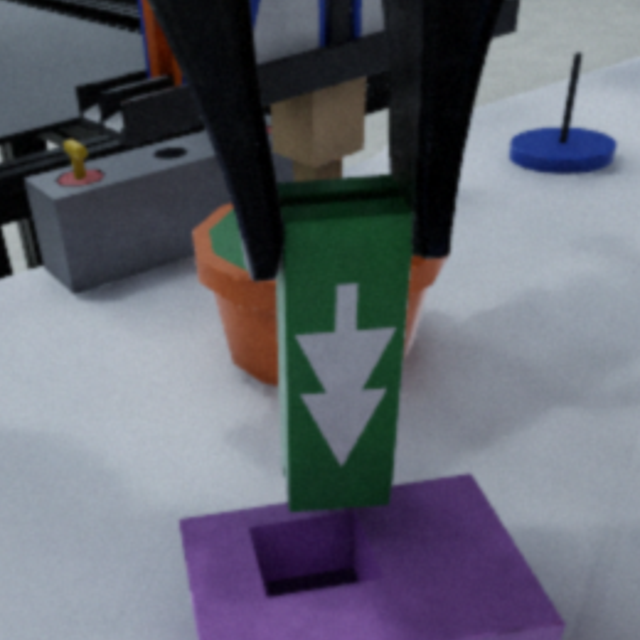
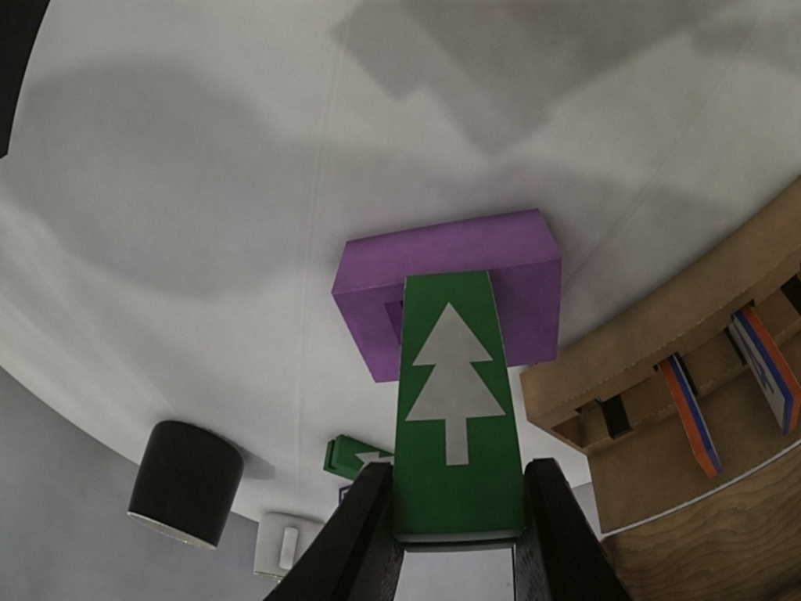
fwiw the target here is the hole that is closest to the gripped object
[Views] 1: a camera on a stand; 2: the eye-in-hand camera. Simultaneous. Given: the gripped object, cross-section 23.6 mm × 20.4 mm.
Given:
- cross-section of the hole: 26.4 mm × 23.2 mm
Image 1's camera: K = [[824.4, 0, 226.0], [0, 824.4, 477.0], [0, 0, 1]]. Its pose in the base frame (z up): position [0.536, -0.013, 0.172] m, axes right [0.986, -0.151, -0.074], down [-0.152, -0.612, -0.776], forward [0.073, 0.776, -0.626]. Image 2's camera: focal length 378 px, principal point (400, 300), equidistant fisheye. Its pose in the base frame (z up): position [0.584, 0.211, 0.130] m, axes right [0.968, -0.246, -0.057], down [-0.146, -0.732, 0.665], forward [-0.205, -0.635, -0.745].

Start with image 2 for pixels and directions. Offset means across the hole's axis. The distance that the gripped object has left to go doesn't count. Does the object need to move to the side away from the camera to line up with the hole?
Yes
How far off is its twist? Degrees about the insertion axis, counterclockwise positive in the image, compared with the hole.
-6.3
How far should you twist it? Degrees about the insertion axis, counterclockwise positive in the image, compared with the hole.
+6.3
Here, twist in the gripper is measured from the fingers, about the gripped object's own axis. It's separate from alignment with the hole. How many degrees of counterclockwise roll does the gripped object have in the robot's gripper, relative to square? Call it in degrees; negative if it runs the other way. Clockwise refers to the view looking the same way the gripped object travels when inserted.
-0.6
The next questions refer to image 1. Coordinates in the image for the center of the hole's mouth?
(313, 551)
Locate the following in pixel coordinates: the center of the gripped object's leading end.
(333, 483)
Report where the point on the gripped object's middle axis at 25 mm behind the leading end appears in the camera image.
(335, 396)
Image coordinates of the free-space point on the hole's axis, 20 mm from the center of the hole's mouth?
(312, 485)
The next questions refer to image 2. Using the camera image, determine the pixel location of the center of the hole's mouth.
(429, 322)
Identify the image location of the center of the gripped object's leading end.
(448, 297)
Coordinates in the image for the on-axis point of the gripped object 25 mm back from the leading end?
(452, 363)
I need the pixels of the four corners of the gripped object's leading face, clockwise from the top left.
(404, 274), (487, 267), (486, 319), (413, 324)
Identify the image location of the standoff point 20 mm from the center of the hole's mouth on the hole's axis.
(429, 368)
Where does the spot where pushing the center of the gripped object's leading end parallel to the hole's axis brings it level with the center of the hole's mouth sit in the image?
(447, 284)
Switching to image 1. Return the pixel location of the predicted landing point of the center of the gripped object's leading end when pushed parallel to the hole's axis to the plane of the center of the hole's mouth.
(333, 503)
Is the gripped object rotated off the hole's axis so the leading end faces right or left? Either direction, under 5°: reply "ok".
ok
